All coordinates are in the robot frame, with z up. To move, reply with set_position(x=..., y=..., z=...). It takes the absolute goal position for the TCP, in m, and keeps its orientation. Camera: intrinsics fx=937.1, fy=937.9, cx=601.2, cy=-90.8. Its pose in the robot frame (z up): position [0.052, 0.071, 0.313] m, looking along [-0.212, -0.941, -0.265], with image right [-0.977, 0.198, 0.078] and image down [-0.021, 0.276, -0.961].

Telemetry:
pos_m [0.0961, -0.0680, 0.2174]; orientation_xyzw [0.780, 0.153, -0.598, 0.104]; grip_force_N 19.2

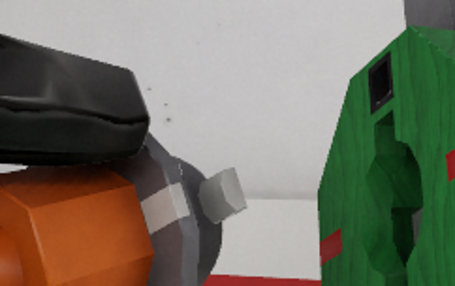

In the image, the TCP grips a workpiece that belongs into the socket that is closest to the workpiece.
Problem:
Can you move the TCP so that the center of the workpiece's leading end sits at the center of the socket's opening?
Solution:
set_position(x=0.0610, y=-0.0844, z=0.2081)
